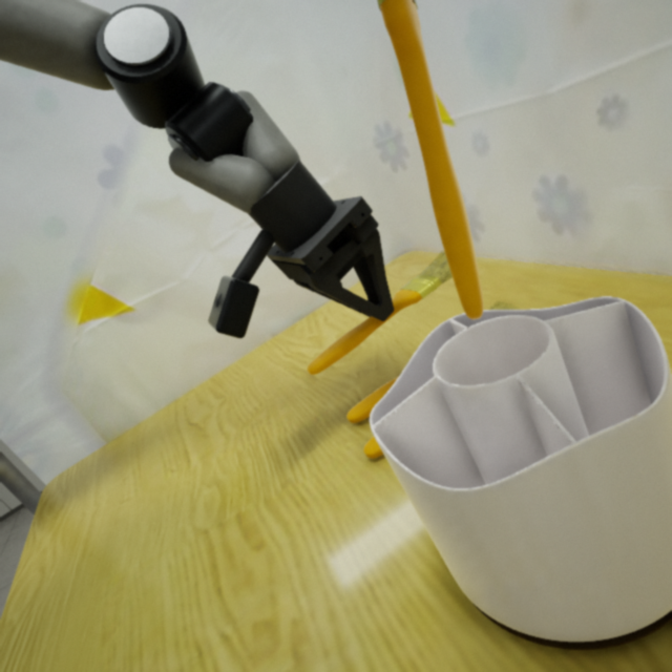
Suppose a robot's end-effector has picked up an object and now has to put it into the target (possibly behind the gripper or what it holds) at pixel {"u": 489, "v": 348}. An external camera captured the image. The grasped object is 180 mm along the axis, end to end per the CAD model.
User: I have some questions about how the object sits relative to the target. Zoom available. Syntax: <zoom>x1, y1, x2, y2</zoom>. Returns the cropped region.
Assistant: <zoom>330, 190, 650, 510</zoom>
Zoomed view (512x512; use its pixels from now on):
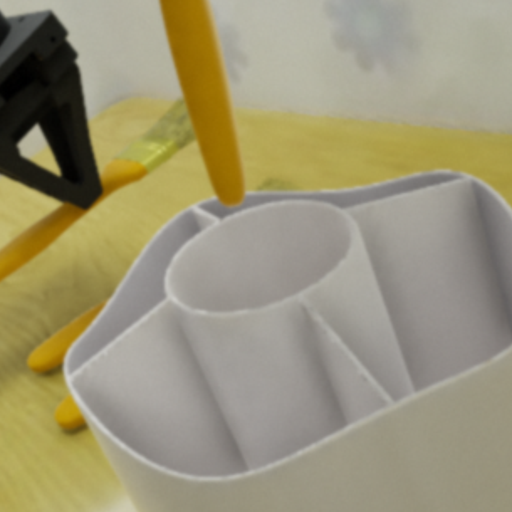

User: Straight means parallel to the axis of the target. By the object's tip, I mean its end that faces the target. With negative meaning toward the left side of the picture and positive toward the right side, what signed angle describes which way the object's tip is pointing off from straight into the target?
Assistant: -7°

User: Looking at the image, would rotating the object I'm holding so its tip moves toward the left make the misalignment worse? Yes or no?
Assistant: Yes

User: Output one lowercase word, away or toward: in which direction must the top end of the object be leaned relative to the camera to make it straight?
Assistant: toward

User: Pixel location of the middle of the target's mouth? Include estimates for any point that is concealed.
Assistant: (255, 253)

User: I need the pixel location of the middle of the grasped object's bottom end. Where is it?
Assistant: (234, 202)

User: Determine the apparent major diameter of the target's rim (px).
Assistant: 190 px

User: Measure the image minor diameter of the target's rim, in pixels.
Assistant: 95 px

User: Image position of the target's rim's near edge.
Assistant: (275, 301)

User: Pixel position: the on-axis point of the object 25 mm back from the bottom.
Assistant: (212, 111)

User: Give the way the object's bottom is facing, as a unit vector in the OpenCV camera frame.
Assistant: [0.32, 0.89, 0.32]

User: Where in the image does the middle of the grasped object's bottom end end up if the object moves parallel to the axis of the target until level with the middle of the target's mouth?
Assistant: (255, 252)
